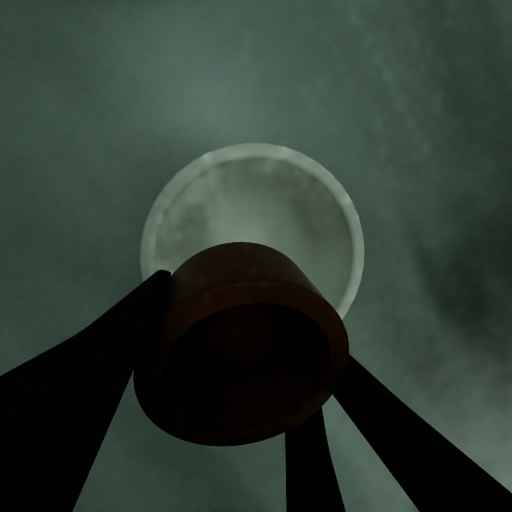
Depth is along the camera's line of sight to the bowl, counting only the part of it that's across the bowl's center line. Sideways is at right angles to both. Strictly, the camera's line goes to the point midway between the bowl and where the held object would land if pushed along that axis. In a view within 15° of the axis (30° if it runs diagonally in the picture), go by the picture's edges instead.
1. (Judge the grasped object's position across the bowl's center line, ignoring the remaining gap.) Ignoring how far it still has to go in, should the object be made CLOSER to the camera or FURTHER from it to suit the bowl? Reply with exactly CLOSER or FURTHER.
CLOSER
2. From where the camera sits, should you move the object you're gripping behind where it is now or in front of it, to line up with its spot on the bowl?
In front
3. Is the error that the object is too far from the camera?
Yes
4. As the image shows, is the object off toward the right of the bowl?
No
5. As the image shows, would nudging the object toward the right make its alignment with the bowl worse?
No
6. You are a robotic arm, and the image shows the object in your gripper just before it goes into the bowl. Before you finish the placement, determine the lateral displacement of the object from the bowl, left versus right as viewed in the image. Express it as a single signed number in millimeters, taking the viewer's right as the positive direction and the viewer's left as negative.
-14.0 mm
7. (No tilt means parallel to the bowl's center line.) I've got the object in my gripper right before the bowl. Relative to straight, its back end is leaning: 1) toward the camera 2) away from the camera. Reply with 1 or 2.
2
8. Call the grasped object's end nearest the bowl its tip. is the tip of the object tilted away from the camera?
no
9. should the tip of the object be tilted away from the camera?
yes
